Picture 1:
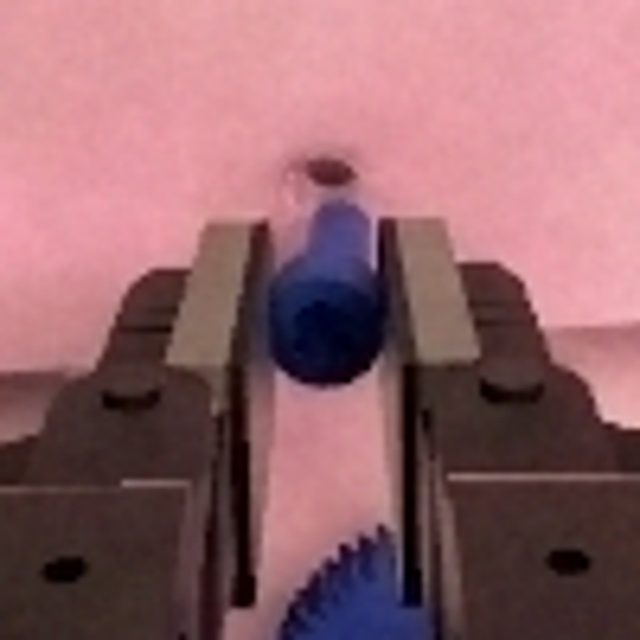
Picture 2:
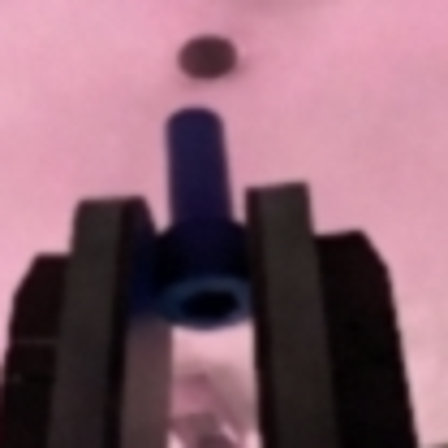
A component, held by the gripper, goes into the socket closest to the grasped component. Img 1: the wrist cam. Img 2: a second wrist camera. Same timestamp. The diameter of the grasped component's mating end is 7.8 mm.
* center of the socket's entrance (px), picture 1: (325, 190)
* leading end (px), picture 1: (340, 230)
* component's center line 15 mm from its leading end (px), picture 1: (331, 284)
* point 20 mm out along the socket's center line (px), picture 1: (312, 251)
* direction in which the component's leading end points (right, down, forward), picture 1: [0.06, -0.27, 0.96]
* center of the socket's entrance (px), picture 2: (208, 58)
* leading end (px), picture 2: (194, 125)
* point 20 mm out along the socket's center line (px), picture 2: (219, 172)
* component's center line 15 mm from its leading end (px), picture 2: (202, 219)
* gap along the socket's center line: 12.2 mm
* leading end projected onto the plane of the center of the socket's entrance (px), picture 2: (189, 59)
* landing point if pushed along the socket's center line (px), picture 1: (346, 194)

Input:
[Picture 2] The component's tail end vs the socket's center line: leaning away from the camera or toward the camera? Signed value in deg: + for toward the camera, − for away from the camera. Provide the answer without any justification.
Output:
1

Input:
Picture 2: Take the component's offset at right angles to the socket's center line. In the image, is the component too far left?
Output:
Yes
